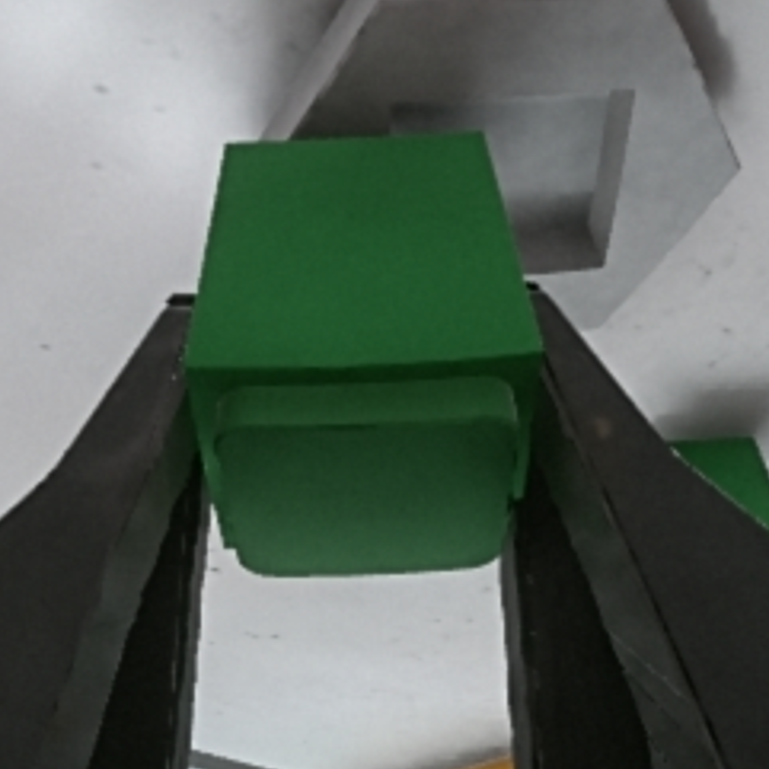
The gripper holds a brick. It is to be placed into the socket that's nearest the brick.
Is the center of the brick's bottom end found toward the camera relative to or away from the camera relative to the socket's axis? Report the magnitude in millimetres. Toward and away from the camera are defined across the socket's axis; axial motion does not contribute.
5 mm toward
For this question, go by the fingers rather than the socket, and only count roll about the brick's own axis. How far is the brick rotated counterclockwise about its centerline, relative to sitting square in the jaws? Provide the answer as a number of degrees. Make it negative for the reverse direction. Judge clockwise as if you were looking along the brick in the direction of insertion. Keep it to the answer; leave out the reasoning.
2
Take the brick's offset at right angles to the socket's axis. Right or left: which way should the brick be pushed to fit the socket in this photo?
It should be pushed to the right.
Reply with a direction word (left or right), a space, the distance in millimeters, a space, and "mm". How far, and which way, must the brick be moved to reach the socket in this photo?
right 21 mm
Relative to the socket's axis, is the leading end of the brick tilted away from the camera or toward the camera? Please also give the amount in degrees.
3 degrees away
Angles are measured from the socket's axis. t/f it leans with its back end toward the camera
true
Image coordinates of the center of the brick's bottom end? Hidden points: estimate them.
(358, 238)
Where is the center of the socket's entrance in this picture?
(507, 194)
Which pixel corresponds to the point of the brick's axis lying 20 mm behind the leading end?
(362, 345)
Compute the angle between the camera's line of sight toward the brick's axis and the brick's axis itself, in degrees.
39
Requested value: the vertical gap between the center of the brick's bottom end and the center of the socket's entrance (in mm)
9
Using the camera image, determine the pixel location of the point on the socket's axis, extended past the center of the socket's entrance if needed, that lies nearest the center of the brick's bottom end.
(518, 236)
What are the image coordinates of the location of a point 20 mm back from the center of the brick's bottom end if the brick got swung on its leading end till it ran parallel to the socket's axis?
(364, 351)
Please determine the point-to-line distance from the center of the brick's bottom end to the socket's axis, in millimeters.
21
